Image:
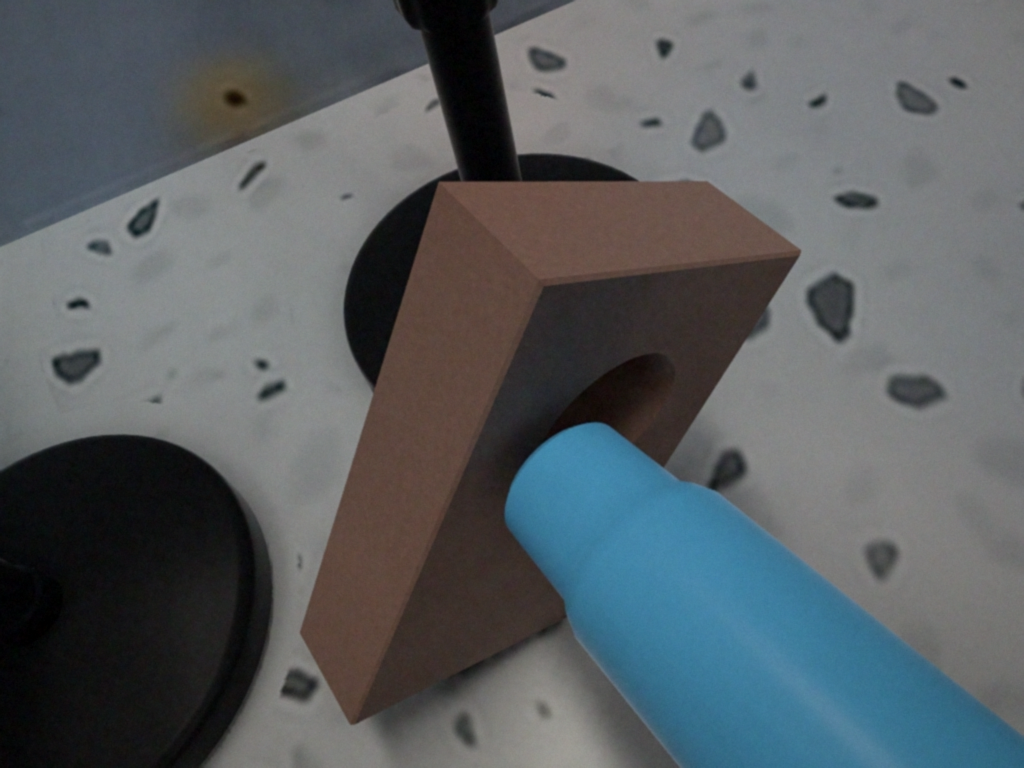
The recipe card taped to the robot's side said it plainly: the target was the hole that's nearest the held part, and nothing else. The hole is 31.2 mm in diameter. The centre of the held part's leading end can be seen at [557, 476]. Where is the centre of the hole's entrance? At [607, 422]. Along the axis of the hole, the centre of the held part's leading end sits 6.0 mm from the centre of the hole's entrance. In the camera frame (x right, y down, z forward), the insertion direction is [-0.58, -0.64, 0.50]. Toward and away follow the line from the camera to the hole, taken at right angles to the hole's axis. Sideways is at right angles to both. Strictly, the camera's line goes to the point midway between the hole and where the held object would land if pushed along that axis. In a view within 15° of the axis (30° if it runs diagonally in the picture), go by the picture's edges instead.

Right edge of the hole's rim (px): [673, 362]
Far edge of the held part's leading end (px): [582, 499]
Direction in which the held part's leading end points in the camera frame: [-0.58, -0.54, 0.61]
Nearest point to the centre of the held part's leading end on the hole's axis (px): [629, 446]
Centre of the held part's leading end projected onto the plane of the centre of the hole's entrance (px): [535, 450]
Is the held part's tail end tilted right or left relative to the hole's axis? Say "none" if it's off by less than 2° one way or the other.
Right
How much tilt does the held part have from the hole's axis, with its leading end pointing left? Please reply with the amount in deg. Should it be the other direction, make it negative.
+4.3
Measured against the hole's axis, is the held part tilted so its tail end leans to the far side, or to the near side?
Near side
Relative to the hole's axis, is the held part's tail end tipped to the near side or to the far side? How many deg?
Near side, 7.5°
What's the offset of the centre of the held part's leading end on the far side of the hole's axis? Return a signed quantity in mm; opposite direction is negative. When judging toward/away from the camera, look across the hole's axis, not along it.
-11.3
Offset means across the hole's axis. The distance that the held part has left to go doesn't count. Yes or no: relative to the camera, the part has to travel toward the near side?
No
